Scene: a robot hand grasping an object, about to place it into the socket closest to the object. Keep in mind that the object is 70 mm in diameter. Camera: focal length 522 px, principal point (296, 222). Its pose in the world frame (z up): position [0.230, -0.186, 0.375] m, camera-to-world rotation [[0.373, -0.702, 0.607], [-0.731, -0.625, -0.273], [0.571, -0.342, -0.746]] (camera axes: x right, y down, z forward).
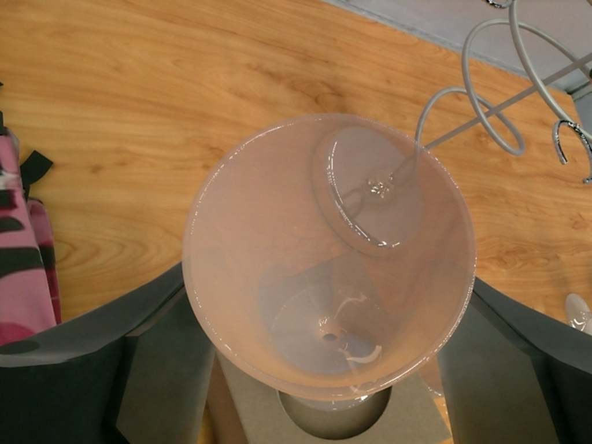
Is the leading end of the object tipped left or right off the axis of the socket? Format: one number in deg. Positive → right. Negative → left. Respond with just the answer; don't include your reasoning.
-1
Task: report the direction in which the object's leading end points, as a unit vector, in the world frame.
[0.38, -0.50, -0.78]
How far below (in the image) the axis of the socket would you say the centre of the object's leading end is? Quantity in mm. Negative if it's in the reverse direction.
-14
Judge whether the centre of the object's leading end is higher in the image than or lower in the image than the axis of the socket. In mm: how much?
Higher, 14 mm
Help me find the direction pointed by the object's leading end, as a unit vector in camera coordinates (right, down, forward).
[0.07, 0.31, 0.95]
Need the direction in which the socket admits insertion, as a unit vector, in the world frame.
[0.31, -0.55, -0.77]
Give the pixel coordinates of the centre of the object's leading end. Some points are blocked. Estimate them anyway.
(330, 344)
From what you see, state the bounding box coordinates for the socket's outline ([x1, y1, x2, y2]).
[275, 318, 392, 439]
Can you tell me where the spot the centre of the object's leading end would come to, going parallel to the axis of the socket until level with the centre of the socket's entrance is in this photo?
(330, 353)
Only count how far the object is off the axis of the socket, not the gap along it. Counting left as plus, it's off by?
1 mm
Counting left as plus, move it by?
-1 mm
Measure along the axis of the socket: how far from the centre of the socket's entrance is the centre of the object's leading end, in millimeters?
Can't tell exactly when looking along the axis: probably 6 to 40 mm. A side view would help.
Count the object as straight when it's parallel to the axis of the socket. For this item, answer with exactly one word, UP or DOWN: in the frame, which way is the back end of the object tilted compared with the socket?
DOWN
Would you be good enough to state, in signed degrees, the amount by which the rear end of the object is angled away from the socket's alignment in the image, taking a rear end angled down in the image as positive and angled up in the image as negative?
+5°
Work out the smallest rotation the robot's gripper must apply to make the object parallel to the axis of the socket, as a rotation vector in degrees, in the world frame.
[-2, 3, -3]
